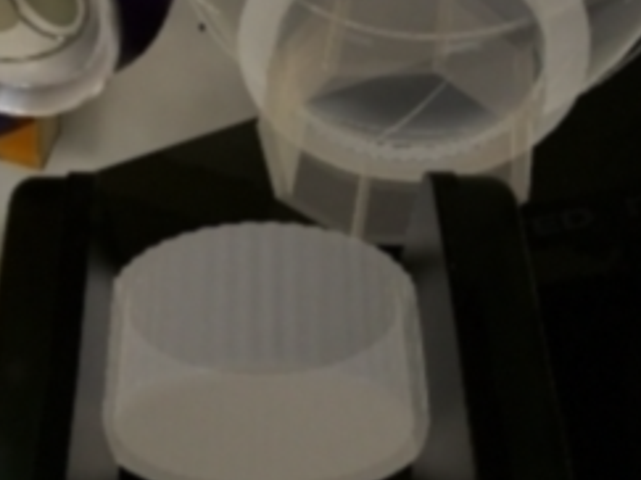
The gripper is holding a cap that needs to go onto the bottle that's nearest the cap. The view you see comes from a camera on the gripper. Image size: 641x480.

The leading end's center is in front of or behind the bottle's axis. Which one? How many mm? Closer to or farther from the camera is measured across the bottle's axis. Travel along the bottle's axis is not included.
14.7 mm behind

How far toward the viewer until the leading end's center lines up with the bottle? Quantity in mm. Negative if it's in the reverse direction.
14.7

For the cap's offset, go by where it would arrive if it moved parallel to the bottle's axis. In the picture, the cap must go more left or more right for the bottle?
More right

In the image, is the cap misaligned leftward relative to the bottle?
Yes

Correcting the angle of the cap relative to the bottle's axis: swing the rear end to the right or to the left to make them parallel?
left

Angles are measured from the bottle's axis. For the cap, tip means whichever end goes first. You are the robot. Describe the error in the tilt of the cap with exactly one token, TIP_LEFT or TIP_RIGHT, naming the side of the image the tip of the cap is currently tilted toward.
TIP_LEFT

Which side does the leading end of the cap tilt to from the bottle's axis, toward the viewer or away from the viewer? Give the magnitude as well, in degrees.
1 deg toward
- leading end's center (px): (262, 313)
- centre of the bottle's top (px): (394, 163)
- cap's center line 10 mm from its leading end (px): (262, 410)
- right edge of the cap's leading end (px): (415, 316)
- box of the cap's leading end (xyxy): [107, 219, 418, 382]
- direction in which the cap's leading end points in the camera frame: [0.01, -0.82, 0.57]
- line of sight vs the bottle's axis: 47 deg
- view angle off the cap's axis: 59 deg
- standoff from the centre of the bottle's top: 7.9 mm
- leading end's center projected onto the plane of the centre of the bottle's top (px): (276, 247)
